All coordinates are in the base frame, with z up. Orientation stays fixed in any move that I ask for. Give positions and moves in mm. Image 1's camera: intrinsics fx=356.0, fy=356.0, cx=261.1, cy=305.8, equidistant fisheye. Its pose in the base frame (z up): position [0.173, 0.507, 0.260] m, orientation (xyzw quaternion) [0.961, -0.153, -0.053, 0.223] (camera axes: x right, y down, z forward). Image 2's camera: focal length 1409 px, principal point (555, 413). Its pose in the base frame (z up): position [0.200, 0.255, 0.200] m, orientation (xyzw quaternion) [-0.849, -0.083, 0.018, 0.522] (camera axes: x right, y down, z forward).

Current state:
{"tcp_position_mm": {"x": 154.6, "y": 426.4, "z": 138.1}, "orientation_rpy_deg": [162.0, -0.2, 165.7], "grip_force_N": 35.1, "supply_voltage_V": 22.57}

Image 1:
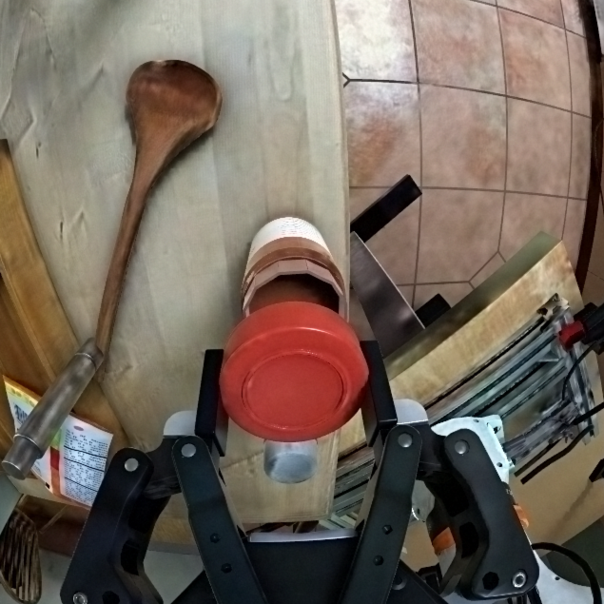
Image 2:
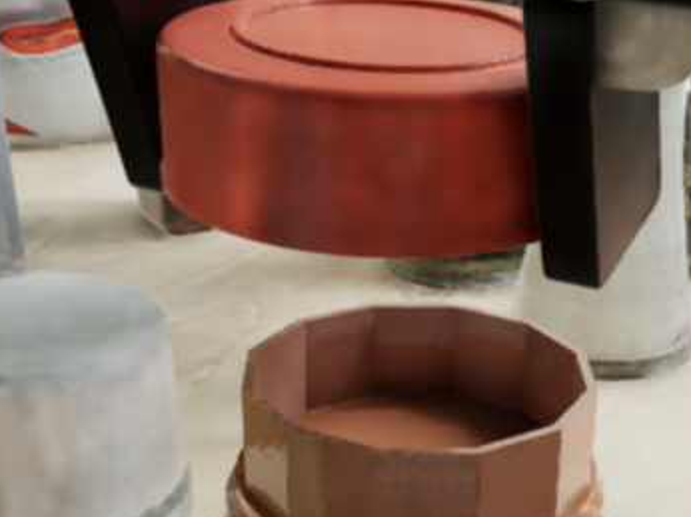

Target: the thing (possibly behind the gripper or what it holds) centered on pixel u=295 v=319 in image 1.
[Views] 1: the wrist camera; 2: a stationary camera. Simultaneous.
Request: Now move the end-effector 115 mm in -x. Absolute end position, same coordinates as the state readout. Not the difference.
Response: {"x": 39.6, "y": 426.4, "z": 138.1}

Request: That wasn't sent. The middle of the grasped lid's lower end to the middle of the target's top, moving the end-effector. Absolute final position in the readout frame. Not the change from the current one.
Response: {"x": 158.7, "y": 430.0, "z": 110.1}
